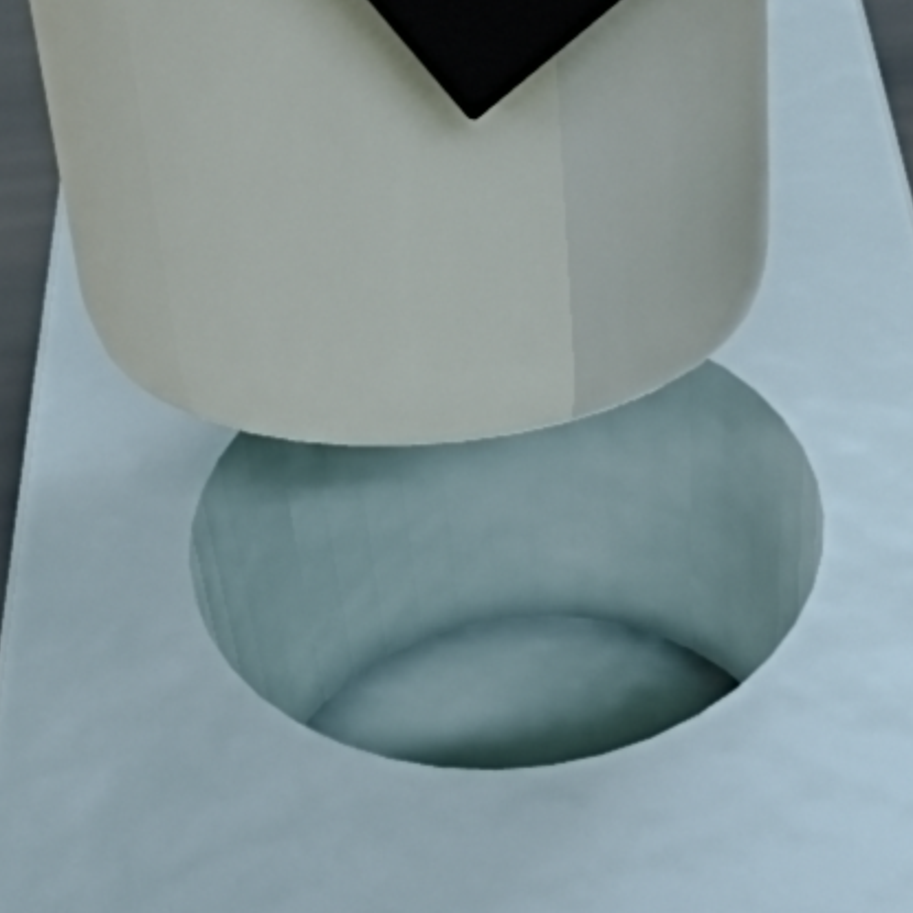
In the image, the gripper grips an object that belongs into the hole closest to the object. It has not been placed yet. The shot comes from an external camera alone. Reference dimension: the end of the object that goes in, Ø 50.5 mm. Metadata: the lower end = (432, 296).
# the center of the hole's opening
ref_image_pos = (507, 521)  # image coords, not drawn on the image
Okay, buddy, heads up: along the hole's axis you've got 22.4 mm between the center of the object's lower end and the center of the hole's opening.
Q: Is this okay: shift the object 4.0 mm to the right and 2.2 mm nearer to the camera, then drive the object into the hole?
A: Not yet. Tilt the object's back end 16° nearer to the camera, pivoting on its lower end. Then make that move, and push it straight in.

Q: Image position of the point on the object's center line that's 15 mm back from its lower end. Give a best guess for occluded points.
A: (414, 105)

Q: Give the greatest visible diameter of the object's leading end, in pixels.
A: 666 px

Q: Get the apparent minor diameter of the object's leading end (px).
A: 277 px

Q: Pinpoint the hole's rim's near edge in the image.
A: (534, 767)

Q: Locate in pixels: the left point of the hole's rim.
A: (188, 553)

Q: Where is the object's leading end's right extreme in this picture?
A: (758, 271)

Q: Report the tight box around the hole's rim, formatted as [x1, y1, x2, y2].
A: [190, 313, 824, 770]

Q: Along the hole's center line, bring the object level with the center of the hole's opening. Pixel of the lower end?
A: (455, 507)
